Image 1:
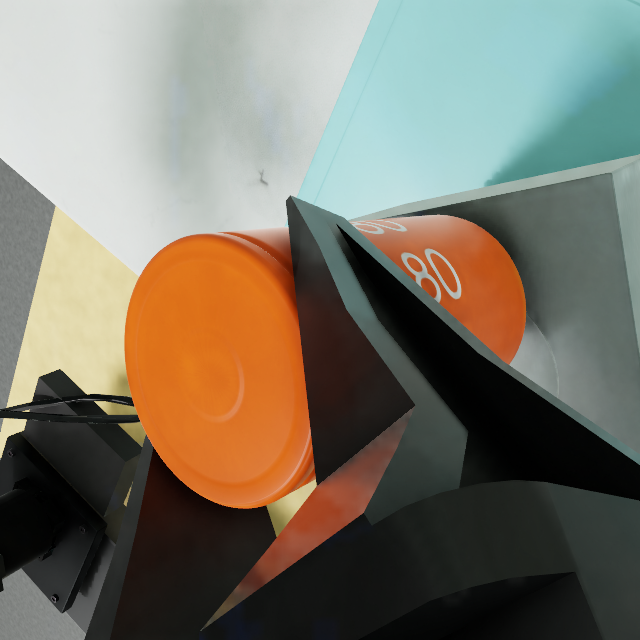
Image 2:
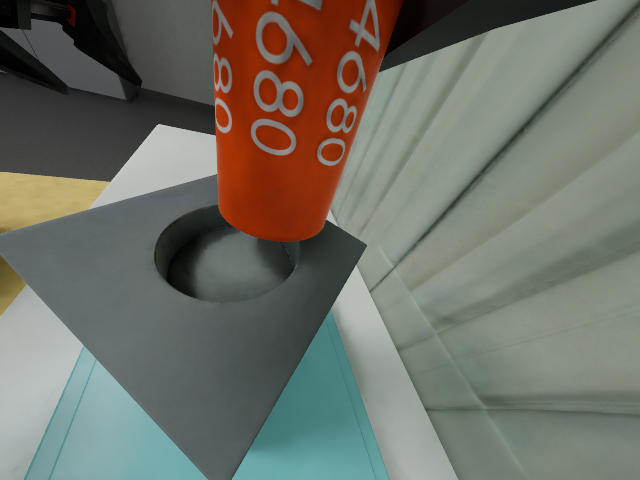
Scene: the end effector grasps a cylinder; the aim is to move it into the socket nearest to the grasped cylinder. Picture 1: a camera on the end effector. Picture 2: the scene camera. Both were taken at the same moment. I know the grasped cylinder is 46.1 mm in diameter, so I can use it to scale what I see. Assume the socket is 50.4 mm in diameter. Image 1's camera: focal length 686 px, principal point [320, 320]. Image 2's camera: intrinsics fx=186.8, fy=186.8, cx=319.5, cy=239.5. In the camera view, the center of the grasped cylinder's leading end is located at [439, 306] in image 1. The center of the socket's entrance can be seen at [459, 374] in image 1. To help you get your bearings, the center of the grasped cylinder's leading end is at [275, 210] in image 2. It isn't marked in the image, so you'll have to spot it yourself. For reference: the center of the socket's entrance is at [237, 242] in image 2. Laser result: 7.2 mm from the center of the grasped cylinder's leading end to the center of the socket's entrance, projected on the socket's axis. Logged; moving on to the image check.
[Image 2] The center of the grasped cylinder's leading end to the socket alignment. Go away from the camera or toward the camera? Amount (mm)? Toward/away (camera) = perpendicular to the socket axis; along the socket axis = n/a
toward, 15.2 mm
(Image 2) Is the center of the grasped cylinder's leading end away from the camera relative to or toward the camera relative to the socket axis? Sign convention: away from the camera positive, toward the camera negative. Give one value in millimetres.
15.2
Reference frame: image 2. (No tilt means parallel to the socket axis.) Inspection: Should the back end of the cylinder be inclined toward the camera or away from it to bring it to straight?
The back end should be inclined 7.9° toward the camera.
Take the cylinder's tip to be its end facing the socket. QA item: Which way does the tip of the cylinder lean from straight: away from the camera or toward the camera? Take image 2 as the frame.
The tip leans 7.9° toward the camera.
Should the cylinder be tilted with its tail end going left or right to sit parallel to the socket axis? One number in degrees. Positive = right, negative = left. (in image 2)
-0.3
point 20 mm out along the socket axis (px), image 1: [430, 401]
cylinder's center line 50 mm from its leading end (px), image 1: [319, 341]
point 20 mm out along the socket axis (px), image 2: [237, 202]
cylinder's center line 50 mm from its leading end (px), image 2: [299, 68]
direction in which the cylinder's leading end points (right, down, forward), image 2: [-0.28, 0.77, 0.57]
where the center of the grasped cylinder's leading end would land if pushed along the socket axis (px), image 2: [273, 222]
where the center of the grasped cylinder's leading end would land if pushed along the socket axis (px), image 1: [449, 299]
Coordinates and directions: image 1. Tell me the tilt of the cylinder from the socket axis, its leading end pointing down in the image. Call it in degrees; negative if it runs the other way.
4.8
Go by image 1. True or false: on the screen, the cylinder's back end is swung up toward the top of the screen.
True
